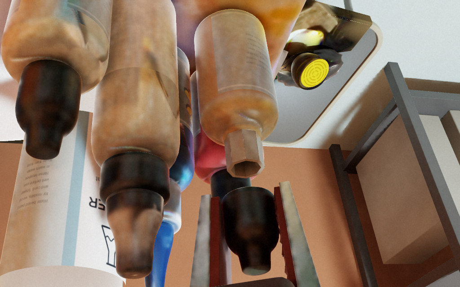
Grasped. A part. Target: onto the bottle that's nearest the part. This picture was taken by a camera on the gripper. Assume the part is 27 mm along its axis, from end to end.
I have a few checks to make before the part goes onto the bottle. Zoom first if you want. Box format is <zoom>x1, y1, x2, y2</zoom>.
<zoom>150, 90, 330, 270</zoom>
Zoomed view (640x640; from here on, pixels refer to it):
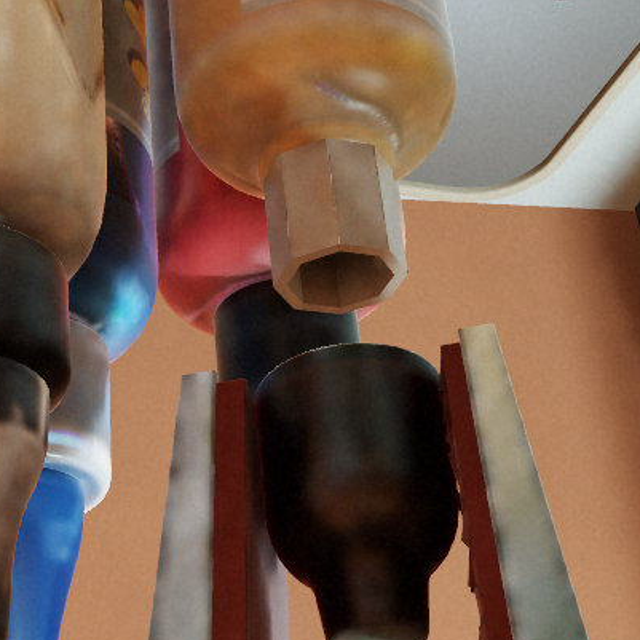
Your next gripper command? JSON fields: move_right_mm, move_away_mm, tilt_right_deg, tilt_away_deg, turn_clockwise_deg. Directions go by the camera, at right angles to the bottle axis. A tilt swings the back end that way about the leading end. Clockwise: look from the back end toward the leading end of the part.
{"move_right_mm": 0.7, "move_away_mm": 4.9, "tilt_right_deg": 0, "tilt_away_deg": 3, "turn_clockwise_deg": 0}
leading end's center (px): (347, 390)
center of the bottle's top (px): (340, 280)
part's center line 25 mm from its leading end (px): (374, 621)
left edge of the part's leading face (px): (254, 401)
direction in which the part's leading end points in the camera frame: [-0.08, -0.80, 0.60]
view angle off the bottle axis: 59.0 degrees
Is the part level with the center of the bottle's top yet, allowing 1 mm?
no
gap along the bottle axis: 16.2 mm
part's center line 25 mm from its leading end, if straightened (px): (377, 625)
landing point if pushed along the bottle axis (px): (331, 258)
